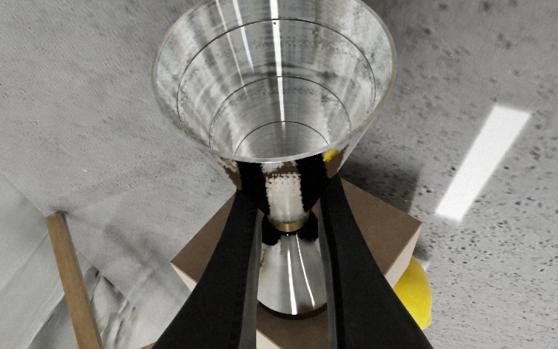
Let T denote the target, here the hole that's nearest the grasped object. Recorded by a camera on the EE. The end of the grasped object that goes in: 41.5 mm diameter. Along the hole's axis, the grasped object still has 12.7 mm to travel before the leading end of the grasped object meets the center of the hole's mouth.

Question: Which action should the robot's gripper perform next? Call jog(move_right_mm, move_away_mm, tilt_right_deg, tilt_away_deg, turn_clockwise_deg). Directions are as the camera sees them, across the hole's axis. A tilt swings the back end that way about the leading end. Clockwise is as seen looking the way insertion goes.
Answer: jog(0.1, 2.1, -2, 4, 0)
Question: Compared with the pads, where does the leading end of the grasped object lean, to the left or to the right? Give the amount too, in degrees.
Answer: 0.0°
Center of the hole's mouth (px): [295, 272]
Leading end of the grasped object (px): [293, 264]
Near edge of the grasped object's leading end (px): [302, 313]
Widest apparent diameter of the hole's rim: 97 px
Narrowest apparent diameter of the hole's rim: 90 px
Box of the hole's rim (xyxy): [247, 229, 344, 319]
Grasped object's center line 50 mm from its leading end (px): [287, 210]
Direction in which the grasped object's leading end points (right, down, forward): [0.09, 0.45, 0.89]
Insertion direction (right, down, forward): [0.12, 0.51, 0.85]
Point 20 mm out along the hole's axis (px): [291, 252]
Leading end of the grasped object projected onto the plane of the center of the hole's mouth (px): [296, 276]
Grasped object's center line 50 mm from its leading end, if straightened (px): [281, 200]
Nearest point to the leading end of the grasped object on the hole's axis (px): [293, 260]
